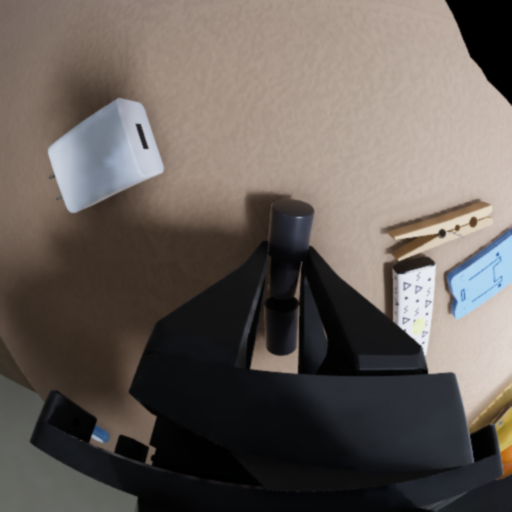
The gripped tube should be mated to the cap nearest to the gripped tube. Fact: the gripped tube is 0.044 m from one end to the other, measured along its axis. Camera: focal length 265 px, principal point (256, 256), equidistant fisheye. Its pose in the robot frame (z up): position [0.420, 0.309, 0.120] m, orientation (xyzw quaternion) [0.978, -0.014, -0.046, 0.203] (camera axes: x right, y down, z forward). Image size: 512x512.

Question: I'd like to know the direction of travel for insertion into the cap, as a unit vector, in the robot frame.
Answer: [0.00, -1.00, 0.00]
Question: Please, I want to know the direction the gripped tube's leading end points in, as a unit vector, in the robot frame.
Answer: [-0.11, -0.98, -0.17]
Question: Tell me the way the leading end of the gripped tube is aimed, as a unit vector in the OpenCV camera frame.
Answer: [-0.05, 0.83, 0.56]
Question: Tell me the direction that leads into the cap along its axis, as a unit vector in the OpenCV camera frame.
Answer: [0.05, 0.92, 0.40]
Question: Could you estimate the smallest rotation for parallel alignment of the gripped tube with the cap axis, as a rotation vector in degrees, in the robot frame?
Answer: [-10, 0, 6]
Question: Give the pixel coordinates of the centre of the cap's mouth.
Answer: (281, 302)
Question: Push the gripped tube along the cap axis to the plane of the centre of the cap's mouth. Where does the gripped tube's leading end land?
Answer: (282, 302)
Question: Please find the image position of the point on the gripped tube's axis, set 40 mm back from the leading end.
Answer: (292, 214)
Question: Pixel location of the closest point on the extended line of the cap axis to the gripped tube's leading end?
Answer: (281, 290)
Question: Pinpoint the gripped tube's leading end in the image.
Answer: (282, 290)
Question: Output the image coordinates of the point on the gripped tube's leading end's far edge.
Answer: (282, 281)
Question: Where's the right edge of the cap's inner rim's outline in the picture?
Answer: (297, 302)
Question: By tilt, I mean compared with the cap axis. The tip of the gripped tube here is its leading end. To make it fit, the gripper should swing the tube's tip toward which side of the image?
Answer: Right
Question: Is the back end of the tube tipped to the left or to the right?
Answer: right
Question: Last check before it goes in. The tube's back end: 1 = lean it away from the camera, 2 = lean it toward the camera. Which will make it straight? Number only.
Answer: 1
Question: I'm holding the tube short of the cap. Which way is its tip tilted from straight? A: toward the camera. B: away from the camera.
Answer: B
